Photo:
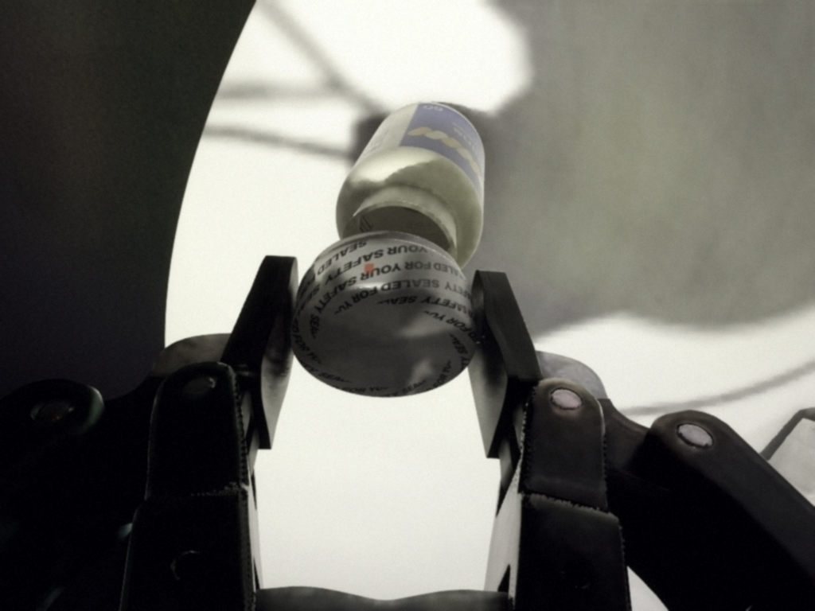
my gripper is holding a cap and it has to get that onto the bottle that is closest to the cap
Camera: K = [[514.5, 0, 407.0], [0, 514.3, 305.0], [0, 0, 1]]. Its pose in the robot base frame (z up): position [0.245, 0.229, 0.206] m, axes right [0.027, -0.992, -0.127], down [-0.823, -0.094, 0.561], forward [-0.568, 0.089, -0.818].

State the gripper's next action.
Tilt the cap's tail end 10.7 degrees to the left and 11.7 degrees nearer to the camera, pivoting on its leading end. Shift the cap 4 mm further from the camera. Then push it straight on.
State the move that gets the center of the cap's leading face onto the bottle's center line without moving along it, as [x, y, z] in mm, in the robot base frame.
[-4.1, 0.6, 0.0]
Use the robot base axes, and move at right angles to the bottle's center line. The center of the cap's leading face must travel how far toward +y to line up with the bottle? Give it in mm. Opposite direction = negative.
1
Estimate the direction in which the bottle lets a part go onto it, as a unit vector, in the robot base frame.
[0.00, 0.00, -1.00]
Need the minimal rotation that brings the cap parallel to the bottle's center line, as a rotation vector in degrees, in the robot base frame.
[-8, 14, 0]
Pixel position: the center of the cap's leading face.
[385, 290]
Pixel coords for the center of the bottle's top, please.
[397, 256]
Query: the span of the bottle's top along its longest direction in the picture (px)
118 px
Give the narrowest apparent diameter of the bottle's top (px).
102 px
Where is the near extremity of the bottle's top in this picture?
[413, 203]
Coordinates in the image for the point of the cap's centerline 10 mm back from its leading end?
[384, 323]
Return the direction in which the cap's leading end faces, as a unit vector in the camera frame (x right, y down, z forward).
[0.00, -0.75, 0.66]
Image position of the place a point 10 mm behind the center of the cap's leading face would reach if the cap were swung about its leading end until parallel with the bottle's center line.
[378, 314]
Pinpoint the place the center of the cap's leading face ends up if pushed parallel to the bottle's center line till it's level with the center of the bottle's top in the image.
[399, 243]
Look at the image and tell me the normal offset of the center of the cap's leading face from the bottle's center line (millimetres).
4 mm
